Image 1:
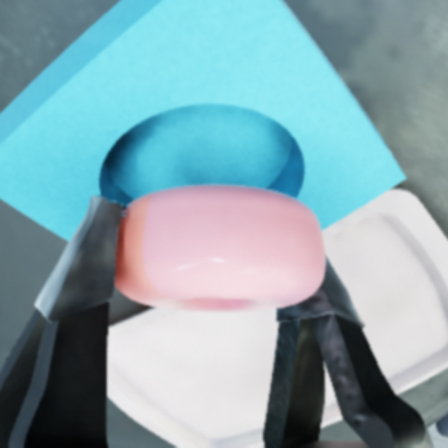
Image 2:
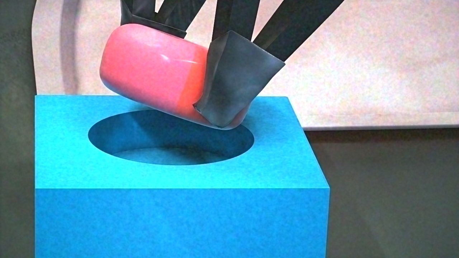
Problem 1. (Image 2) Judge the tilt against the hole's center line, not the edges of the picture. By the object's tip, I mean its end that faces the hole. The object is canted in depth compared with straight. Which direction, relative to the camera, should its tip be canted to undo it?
Away from the camera

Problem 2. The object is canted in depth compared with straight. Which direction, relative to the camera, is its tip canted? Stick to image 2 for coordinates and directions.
Toward the camera

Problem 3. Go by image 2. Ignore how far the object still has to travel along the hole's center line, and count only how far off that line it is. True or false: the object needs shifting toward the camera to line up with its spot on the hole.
True

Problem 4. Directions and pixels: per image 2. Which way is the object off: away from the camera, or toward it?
away

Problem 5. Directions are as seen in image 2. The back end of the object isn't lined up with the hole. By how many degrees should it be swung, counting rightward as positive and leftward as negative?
-18°

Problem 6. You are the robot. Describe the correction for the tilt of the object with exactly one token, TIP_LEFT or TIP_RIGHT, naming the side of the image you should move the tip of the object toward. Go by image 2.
TIP_RIGHT

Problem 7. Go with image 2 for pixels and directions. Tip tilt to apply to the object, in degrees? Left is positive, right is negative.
-18°

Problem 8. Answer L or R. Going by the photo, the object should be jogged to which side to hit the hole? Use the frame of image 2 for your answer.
R
